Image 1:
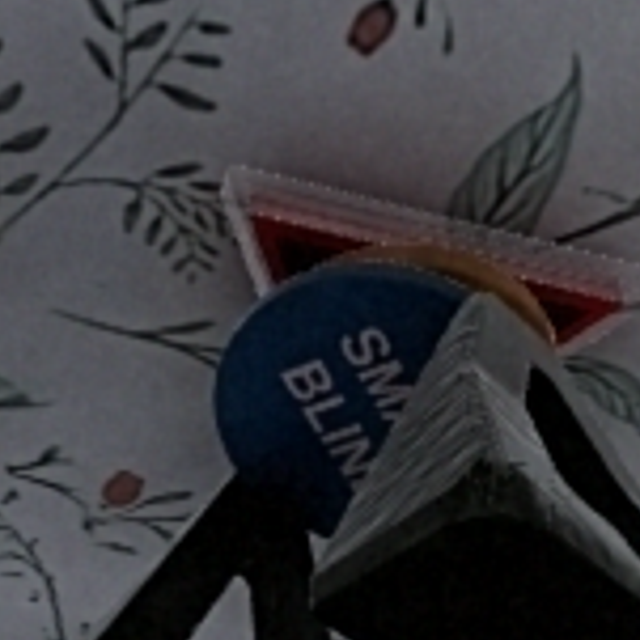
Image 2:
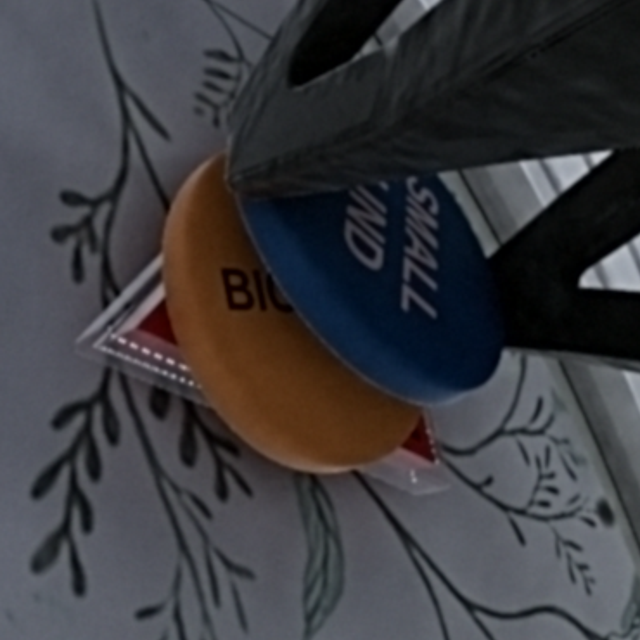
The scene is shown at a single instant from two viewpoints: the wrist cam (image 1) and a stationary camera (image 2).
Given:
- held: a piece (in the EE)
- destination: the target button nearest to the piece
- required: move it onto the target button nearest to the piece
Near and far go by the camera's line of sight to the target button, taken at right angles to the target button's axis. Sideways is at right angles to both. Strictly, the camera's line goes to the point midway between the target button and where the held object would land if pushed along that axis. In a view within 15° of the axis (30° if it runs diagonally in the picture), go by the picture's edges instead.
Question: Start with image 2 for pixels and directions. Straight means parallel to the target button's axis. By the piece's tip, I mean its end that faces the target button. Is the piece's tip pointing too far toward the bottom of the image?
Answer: Yes

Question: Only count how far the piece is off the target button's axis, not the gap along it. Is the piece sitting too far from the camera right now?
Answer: Yes

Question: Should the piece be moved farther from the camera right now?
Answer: No

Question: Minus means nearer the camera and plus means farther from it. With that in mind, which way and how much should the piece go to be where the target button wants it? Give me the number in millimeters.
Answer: -3.5 mm

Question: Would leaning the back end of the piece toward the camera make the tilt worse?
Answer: No

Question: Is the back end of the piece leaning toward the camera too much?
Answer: No

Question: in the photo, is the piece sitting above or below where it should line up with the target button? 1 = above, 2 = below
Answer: 1

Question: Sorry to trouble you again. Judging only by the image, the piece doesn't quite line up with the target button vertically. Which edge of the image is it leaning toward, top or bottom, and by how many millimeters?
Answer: Top, 4.1 mm

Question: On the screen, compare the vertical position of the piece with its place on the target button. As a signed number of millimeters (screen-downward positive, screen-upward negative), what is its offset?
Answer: -4.1 mm
